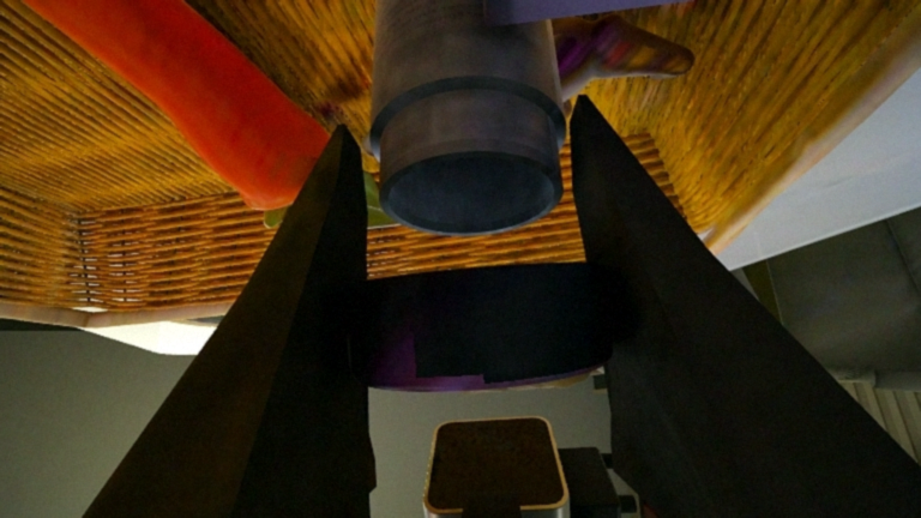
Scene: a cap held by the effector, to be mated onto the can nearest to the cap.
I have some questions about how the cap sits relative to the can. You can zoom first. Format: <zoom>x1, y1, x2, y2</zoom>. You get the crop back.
<zoom>290, 0, 680, 390</zoom>
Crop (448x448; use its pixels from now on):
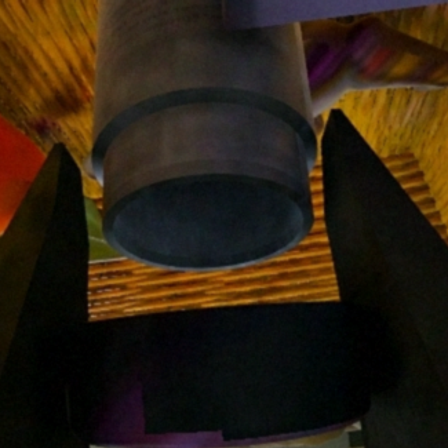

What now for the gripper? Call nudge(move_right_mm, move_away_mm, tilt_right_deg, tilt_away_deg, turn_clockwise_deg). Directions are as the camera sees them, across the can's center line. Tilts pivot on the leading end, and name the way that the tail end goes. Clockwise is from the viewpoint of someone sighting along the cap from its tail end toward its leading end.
nudge(0.3, 3.6, -2, -13, 0)
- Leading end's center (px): (210, 318)
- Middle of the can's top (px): (207, 232)
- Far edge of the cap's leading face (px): (210, 324)
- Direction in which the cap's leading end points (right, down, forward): [-0.08, -0.99, 0.10]
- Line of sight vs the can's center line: 64 degrees

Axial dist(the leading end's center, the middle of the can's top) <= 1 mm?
No
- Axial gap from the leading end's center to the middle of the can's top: 18.2 mm
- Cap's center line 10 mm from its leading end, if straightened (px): (213, 376)
